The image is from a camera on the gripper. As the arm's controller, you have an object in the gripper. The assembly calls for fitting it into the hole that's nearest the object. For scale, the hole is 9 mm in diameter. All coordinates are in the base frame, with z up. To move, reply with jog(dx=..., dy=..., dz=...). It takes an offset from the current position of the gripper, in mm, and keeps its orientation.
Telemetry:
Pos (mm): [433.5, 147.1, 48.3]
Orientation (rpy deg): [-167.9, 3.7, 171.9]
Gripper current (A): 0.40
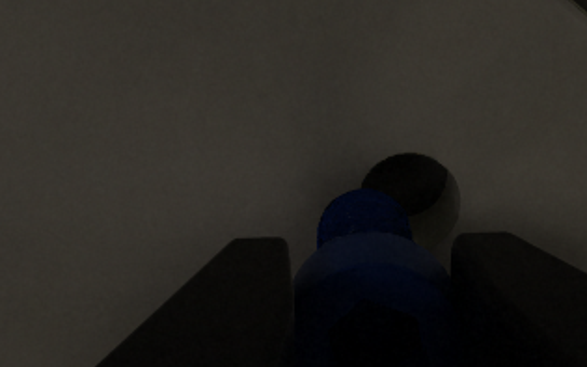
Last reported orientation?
[-167.9, 3.7, 171.9]
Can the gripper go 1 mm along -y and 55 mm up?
jog(dx=0.0, dy=-1.0, dz=55.0)
